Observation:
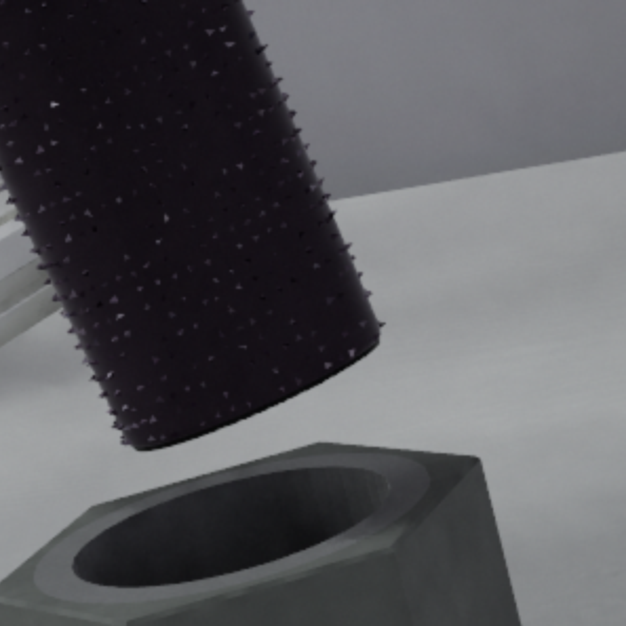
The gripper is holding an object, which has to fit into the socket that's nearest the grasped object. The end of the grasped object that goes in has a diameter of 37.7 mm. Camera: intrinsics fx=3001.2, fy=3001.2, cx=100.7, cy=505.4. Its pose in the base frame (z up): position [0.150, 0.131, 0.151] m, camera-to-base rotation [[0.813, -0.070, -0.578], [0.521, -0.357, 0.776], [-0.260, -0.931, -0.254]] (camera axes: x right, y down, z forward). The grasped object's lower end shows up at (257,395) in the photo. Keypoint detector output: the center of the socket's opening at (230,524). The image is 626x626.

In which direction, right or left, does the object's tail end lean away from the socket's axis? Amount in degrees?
Left, 9°

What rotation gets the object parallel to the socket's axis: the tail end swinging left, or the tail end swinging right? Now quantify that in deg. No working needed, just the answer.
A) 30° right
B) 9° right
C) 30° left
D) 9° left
B

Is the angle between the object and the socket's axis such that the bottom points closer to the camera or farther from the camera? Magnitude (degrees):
Closer, 6°

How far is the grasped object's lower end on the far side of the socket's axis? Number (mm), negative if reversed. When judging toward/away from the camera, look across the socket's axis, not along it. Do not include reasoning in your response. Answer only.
-1

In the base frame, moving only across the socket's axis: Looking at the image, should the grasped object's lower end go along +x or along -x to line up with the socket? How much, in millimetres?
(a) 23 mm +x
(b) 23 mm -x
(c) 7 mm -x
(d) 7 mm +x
c

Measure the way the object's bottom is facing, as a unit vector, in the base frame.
[0.19, 0.00, -0.98]

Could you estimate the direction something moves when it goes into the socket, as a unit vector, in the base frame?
[0.00, 0.00, -1.00]

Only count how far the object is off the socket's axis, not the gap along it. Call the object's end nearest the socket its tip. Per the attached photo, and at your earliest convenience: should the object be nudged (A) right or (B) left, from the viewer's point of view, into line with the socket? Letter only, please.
B

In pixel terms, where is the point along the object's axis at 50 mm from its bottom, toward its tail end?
(94,29)

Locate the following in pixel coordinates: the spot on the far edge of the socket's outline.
(220,483)

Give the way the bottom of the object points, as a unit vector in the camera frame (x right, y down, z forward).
[0.41, 0.90, 0.14]

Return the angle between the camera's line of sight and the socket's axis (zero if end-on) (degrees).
74°

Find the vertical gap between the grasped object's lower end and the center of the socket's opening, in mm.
16 mm

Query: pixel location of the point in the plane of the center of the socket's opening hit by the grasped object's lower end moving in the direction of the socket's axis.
(288,512)
